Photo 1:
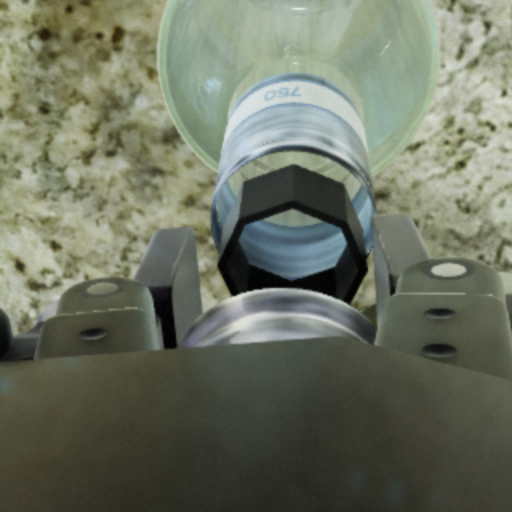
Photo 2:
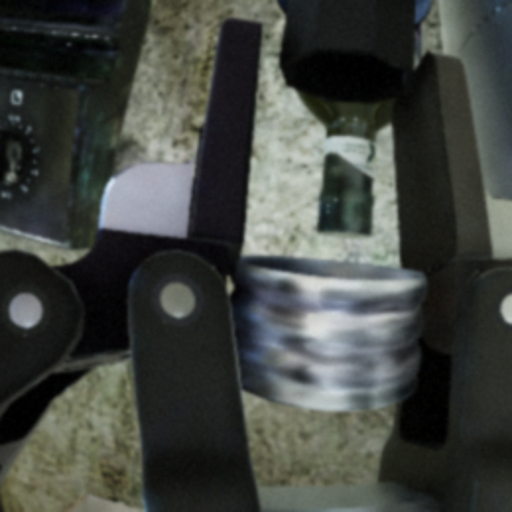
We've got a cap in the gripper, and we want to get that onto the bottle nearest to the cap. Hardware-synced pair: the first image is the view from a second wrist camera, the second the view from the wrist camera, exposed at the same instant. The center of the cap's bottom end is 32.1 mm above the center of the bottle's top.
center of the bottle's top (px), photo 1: [292, 267]
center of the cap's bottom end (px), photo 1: [283, 372]
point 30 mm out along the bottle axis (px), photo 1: [290, 374]
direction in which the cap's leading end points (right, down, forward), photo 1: [0.09, -0.48, 0.87]
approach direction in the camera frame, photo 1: [0.13, -0.36, 0.92]
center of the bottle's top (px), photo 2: [347, 79]
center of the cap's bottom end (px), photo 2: [329, 267]
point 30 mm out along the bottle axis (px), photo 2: [333, 254]
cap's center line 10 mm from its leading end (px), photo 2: [324, 330]
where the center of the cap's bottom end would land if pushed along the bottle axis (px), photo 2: [345, 74]
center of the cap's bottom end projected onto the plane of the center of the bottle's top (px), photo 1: [286, 258]
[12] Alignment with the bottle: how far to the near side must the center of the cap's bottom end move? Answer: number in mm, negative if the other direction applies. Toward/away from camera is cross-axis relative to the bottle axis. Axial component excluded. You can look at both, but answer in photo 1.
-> -1.7
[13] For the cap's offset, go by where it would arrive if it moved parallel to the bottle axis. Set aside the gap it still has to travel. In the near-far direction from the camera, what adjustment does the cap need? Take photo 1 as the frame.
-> Move it farther from the camera.
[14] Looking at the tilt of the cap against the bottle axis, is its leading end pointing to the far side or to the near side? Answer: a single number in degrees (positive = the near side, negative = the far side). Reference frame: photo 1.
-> 8
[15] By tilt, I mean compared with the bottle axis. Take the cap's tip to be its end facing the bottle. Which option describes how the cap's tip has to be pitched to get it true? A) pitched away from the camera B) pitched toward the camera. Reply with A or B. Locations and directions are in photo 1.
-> A
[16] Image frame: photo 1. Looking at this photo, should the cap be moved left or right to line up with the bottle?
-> It should be moved right.
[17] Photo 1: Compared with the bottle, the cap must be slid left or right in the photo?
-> Right
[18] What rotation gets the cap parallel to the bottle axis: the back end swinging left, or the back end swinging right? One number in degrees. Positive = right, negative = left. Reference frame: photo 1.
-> -2
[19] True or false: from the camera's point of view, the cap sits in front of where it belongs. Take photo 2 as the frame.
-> True
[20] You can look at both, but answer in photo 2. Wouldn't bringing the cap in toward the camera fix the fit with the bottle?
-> No
